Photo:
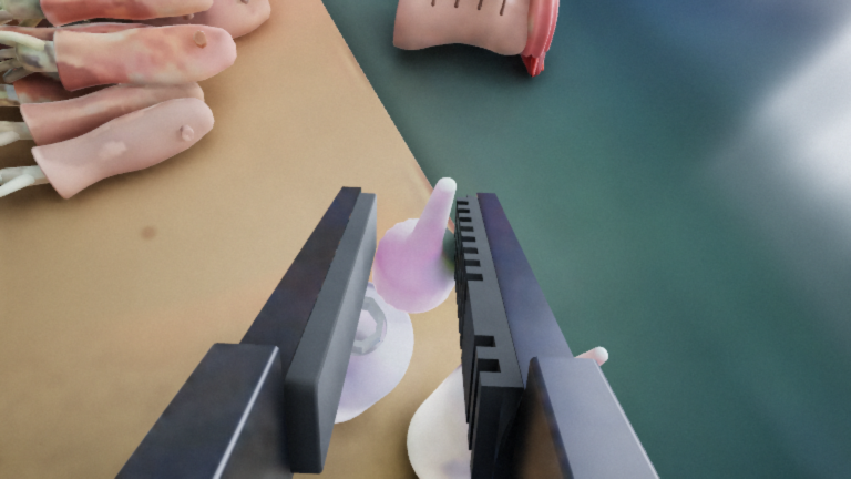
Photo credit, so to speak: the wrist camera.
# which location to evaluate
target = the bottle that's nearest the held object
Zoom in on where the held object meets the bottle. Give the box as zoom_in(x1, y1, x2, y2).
zoom_in(260, 150, 490, 380)
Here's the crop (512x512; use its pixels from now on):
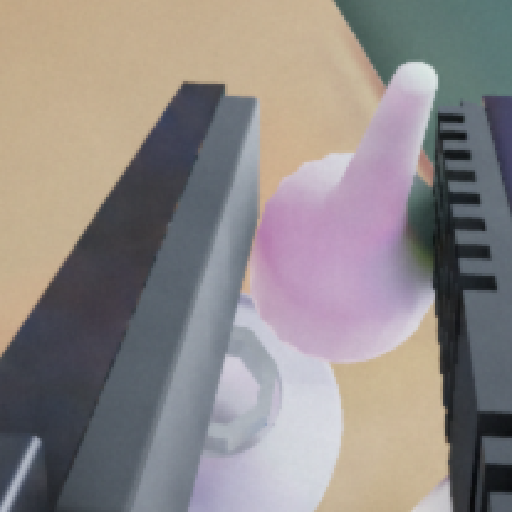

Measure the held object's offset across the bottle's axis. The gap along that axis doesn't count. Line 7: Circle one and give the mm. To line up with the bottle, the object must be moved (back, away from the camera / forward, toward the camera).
Forward, toward the camera, 6.1 mm

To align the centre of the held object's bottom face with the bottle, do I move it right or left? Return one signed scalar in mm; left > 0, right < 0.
9.5

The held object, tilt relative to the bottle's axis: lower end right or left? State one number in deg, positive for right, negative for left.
-1

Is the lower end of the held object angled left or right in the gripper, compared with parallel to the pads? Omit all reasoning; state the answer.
left

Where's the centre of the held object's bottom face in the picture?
[338, 279]

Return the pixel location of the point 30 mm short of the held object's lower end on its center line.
[397, 111]

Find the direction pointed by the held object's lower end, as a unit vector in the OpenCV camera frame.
[-0.16, 0.44, 0.88]

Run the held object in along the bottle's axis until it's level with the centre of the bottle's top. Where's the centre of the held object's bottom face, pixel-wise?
[318, 341]

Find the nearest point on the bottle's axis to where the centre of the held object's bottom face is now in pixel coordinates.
[220, 320]
